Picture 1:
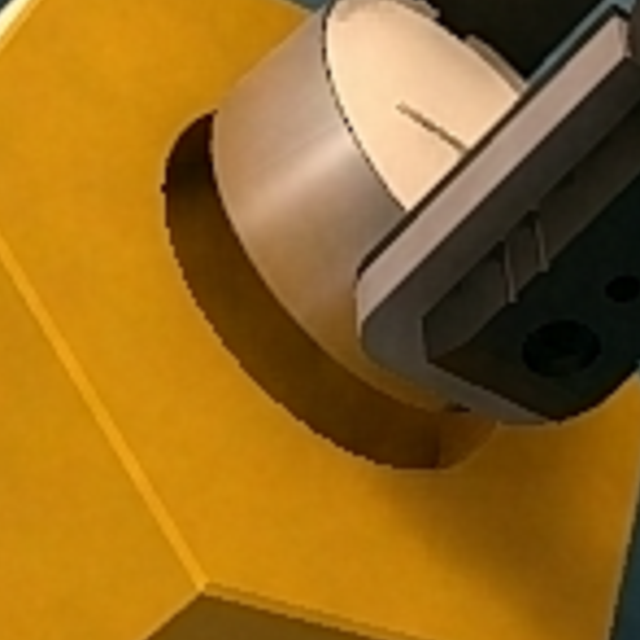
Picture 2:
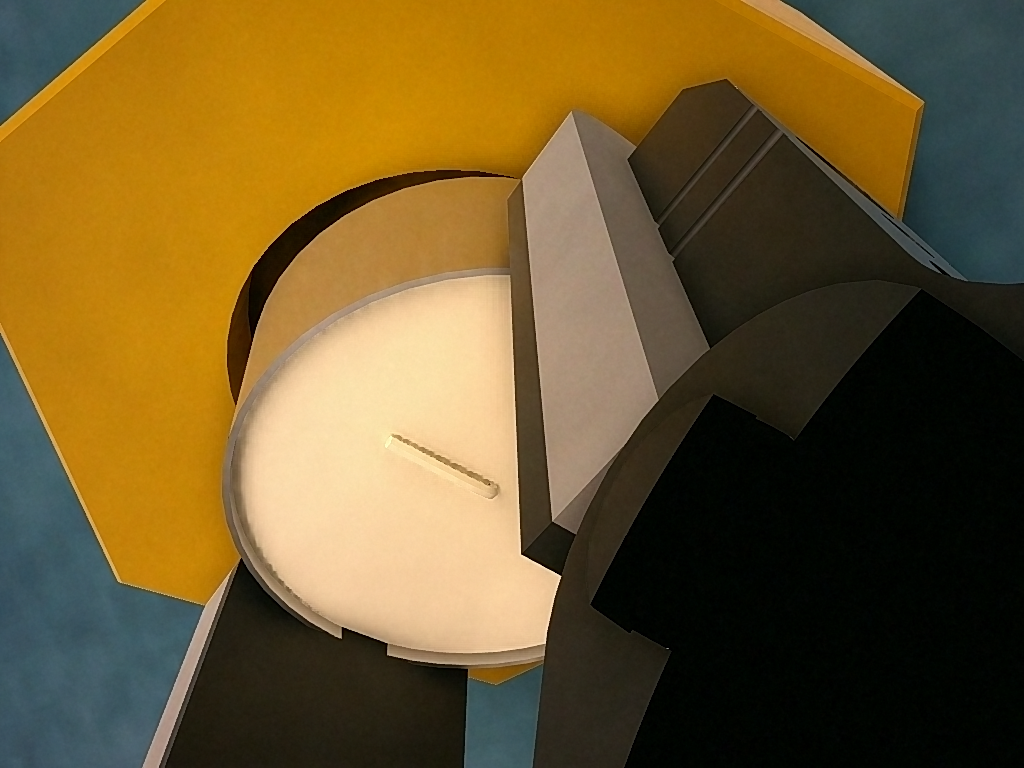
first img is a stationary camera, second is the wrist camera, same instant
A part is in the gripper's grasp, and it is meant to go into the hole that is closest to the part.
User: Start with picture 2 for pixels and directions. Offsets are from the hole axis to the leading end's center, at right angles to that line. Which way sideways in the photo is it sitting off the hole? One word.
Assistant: right
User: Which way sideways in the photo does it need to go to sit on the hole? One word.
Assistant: left
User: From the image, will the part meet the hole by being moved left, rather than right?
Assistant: Yes
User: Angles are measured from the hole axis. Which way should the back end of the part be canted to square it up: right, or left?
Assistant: It should be canted left.
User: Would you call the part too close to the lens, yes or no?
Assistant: Yes
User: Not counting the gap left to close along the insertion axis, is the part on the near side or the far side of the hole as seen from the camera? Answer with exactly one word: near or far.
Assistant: near
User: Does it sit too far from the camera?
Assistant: No.
